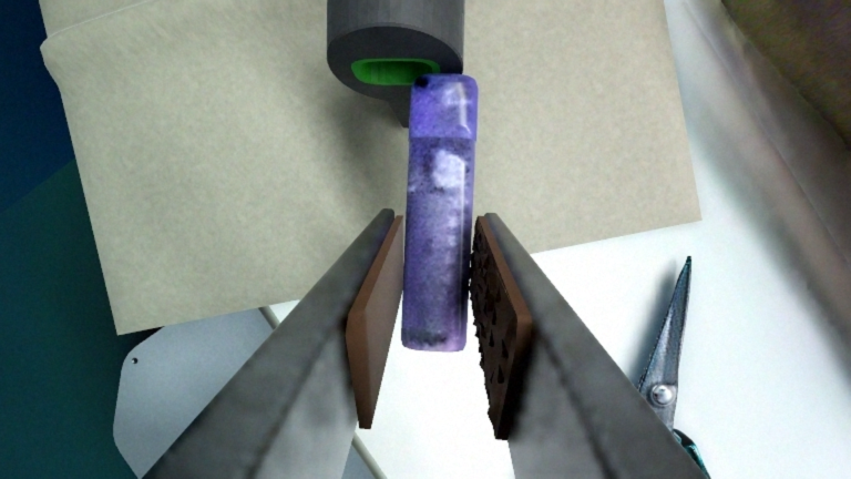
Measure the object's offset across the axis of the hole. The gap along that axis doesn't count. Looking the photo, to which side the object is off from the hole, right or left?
Right

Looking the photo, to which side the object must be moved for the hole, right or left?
Left

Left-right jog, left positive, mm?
14.9 mm

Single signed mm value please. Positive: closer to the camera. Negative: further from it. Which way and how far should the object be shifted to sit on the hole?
1.8
